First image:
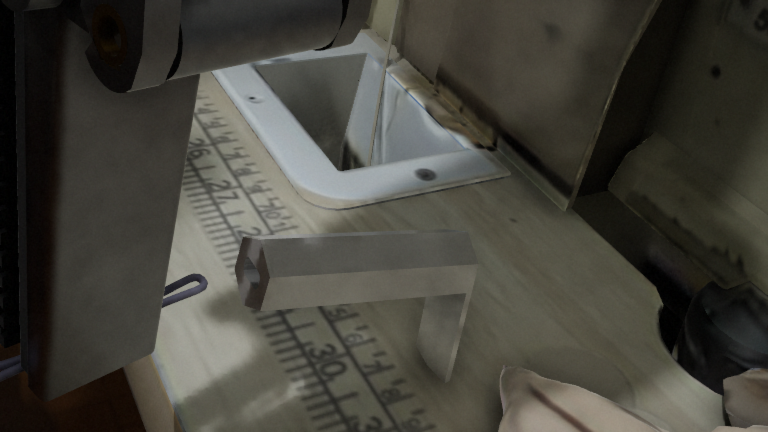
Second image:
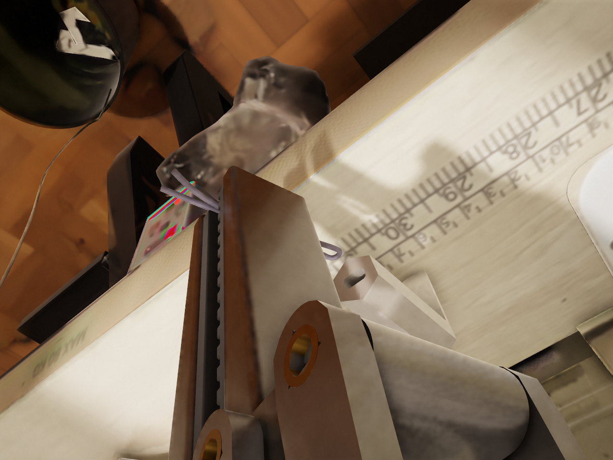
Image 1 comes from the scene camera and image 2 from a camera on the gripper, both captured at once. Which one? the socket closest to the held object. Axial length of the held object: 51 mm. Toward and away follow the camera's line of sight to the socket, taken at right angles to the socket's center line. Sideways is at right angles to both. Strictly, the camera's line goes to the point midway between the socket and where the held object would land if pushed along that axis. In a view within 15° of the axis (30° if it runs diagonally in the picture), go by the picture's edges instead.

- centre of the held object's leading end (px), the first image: (205, 278)
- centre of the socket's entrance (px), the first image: (251, 273)
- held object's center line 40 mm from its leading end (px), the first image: (6, 367)
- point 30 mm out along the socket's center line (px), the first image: (95, 282)
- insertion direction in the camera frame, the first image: [0.82, -0.02, 0.57]
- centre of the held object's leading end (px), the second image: (340, 256)
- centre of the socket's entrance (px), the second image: (354, 278)
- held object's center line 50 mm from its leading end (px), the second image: (165, 185)
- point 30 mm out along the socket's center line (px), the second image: (287, 226)
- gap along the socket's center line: 8.5 mm
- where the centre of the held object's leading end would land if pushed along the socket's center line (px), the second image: (357, 269)
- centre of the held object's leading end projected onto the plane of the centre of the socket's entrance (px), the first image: (245, 276)
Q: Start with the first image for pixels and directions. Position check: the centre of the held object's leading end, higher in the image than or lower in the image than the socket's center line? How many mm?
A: lower, 0.5 mm
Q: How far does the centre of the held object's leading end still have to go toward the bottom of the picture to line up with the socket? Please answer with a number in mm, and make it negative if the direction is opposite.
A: -0.5
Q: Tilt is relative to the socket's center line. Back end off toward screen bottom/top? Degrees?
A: Toward screen bottom, 17.8°
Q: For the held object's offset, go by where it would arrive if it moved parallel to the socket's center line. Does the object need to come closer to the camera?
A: Yes.
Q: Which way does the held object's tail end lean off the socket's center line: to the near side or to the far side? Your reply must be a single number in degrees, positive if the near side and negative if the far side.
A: 10.6
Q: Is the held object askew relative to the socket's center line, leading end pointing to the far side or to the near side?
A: far side
